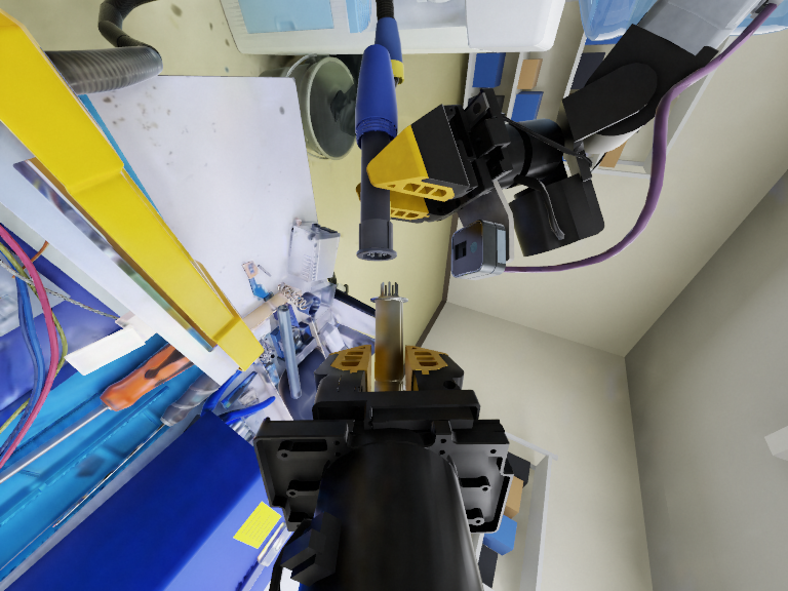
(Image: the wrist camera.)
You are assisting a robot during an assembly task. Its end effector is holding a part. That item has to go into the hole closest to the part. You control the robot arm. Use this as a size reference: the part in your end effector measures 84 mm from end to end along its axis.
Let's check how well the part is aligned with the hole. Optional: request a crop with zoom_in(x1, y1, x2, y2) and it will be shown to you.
zoom_in(310, 220, 450, 360)
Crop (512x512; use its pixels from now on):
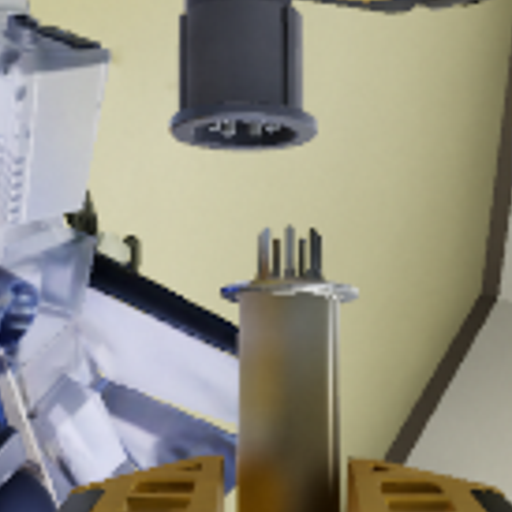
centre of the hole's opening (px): (243, 134)
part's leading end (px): (289, 232)
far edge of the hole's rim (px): (244, 147)
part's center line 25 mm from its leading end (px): (289, 350)
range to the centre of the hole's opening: 20.4 cm
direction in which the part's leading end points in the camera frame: [0.00, -0.98, 0.18]
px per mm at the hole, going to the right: 4.9
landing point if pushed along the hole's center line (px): (289, 146)
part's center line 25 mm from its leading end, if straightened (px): (289, 351)
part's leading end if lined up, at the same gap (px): (243, 224)
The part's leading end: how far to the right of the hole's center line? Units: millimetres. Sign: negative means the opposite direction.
+9.5
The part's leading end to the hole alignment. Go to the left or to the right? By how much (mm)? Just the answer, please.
9.5 mm left
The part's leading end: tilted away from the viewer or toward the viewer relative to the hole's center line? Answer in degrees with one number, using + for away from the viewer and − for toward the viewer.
+4.3
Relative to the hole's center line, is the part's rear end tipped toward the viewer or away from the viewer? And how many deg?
4.3° toward
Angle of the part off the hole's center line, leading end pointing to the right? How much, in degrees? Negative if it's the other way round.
+0.5
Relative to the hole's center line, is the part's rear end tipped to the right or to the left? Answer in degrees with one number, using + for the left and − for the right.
+0.5
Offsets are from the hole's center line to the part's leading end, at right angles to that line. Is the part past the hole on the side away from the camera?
Yes
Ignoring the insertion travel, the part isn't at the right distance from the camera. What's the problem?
It's too far from the camera.
